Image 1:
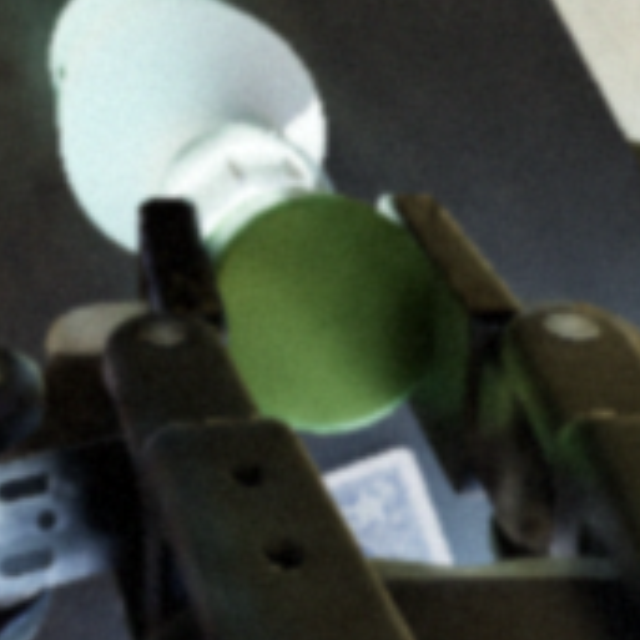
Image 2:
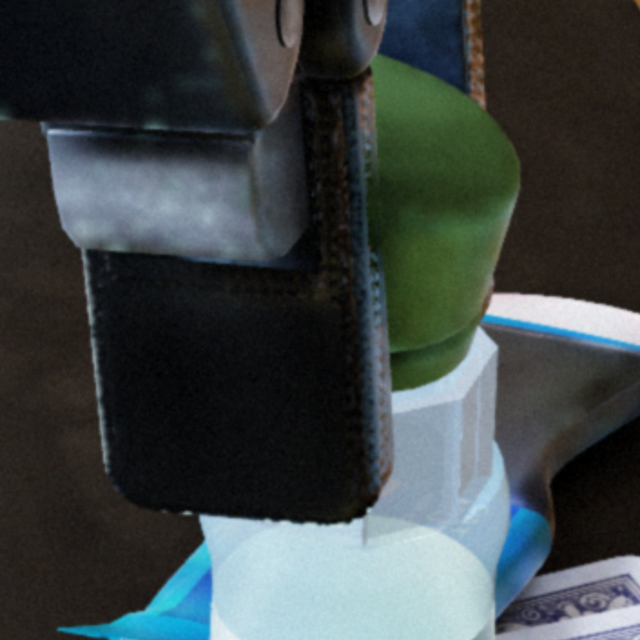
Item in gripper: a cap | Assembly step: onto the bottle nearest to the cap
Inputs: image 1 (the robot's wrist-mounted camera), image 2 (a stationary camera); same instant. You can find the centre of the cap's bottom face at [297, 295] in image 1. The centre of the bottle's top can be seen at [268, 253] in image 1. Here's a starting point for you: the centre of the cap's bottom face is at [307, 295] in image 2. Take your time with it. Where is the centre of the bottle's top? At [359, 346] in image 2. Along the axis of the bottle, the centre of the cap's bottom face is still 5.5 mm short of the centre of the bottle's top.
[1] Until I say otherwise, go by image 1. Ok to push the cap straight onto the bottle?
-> Not yet. Tilt the cap's tail end 3 deg right and 13 deg down in the image, pivoting on its leading end. Shift the cap 2.7 mm left and 3.6 mm up in the image. Then push it straight on.
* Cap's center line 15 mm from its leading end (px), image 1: [322, 313]
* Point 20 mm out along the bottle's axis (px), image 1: [305, 310]
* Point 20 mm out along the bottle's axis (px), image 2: [364, 126]
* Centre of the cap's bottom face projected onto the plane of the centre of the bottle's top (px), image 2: [306, 355]
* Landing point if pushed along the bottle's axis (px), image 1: [288, 280]
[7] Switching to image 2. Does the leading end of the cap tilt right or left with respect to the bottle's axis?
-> Left
